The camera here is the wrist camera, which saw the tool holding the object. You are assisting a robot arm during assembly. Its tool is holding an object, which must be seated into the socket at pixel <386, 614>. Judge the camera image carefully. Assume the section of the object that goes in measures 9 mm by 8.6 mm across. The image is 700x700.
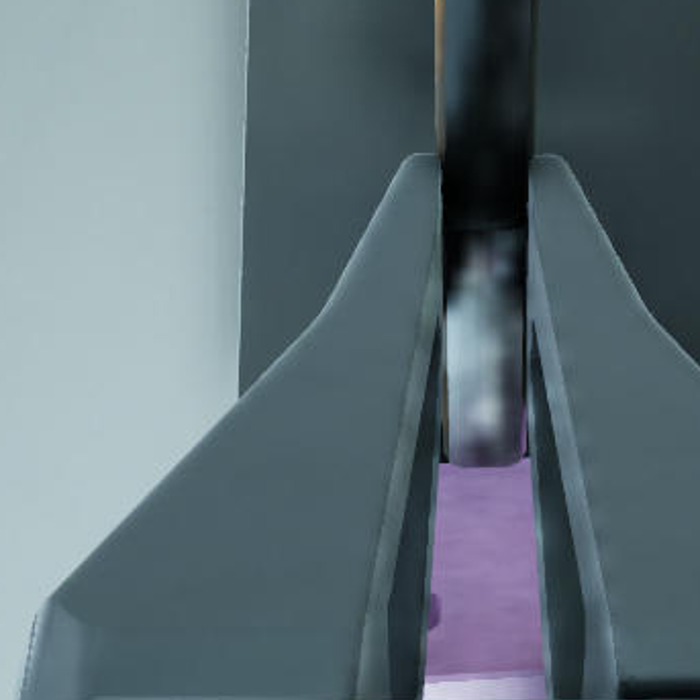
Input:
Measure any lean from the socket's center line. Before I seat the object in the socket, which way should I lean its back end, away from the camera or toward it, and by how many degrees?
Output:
Away from the camera, by 28 degrees.
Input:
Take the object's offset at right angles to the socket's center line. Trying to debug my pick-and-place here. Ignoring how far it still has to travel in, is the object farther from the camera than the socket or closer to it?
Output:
Closer
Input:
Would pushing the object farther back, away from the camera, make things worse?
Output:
No
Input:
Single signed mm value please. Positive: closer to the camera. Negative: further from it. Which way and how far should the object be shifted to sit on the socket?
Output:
-2
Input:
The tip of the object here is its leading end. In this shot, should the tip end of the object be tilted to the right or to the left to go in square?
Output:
It should be tilted to the right.
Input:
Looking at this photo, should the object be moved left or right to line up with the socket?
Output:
It should be moved left.
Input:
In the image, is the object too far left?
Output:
No
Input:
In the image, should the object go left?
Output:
Yes
